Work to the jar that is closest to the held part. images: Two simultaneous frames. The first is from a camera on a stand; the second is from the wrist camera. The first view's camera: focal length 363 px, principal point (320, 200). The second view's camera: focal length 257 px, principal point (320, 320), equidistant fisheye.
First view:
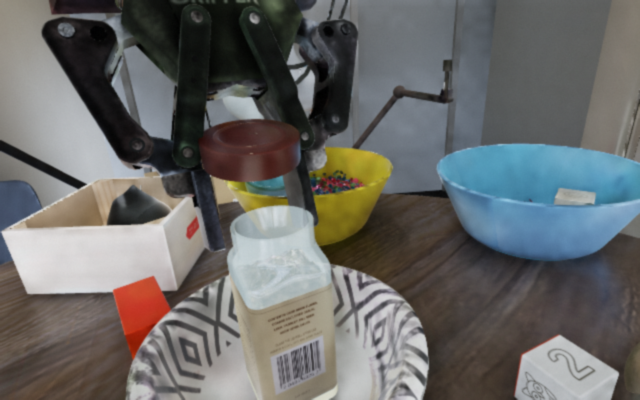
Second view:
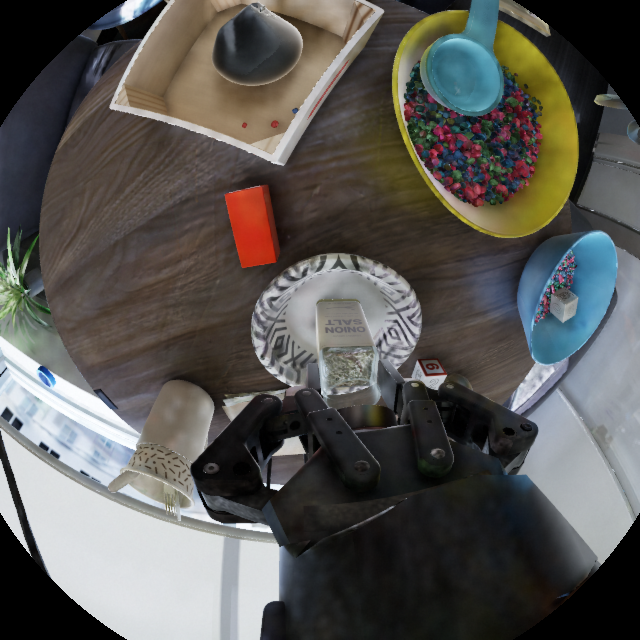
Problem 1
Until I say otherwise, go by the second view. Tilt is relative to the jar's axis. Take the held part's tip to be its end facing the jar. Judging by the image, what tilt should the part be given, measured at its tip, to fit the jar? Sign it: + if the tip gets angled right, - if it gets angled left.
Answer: -3°
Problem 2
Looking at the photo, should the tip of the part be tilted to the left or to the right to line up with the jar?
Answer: To the left.
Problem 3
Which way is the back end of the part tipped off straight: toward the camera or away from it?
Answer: The back end is tipped away from the camera.
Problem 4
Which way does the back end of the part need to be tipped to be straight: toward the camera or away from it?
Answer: The back end needs to be tipped toward the camera.
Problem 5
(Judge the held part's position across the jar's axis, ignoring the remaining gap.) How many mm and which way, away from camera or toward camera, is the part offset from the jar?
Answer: 11 mm toward the camera.
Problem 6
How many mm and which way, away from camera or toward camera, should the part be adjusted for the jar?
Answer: 11 mm away from the camera.
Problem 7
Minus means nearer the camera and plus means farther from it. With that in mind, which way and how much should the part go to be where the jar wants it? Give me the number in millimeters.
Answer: +11 mm
